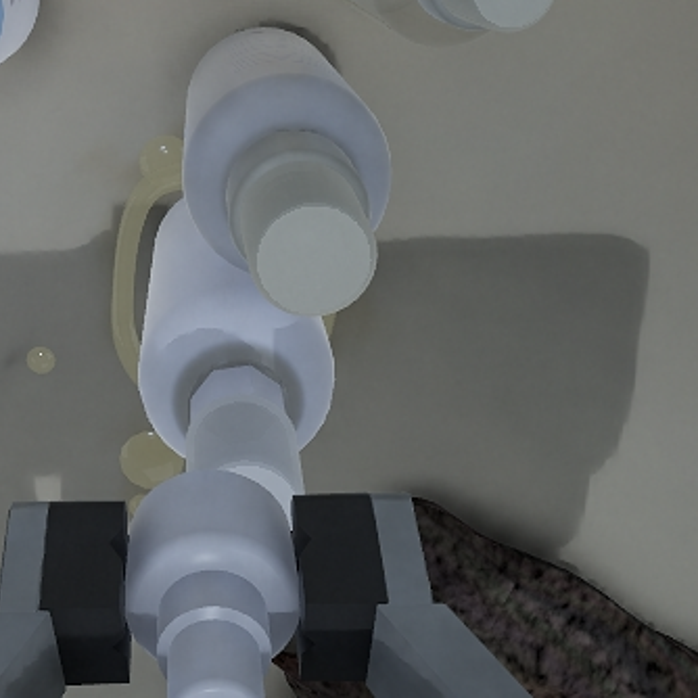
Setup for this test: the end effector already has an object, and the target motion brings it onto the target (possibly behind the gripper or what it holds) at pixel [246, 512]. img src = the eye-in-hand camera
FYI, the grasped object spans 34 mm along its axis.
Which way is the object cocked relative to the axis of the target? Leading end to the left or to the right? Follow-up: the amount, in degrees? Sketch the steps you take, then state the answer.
Leading end at (209, 540)
20 mm back along its center line: (213, 637)
If it were straight, that would be at (211, 630)
The difference has a component of 1.9 px to the right
At about 8.51 px/mm, that's 1.9 / 8.51 = 0.2 mm
Its rear end leans asin(0.2 / 20) = 1° that way, so its leading end points to the left
Answer: 1° left
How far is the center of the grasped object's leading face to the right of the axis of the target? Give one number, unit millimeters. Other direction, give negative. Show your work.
Leading end at (209, 540), target at (246, 512)
Gap along the axis ≈ 12.2 mm
Pushed straight on, it lands at (208, 495)
Its miss has a component of 36.8 px to the left
Scale that way ≈ 6.91 px/mm
Offset = 36.8 / 6.91 = 5.3 mm
Answer: -5.3
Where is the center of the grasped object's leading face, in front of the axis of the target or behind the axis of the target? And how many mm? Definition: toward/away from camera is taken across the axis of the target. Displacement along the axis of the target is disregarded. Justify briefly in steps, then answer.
Leading end at (209, 540), target at (246, 512)
Gap along the axis ≈ 12.2 mm
Pushed straight on, it lands at (208, 495)
Its miss has a component of 18.4 px toward the viewer
Scale that way ≈ 6.13 px/mm
Offset = 18.4 / 6.13 = 3.0 mm
Answer: 3.0 mm in front
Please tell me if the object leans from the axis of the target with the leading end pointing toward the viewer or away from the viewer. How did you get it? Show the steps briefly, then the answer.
Leading end at (209, 540)
20 mm back along its center line: (213, 637)
If it were straight, that would be at (211, 630)
The difference has a component of 7.1 px away from the viewer
At about 7.25 px/mm, that's 7.1 / 7.25 = 1.0 mm
Its rear end leans asin(1.0 / 20) = 3° that way, so its leading end points toward the viewer
Answer: Toward
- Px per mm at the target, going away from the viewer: 6.1
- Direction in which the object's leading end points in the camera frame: [0.04, -0.36, 0.93]
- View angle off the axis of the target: 30°
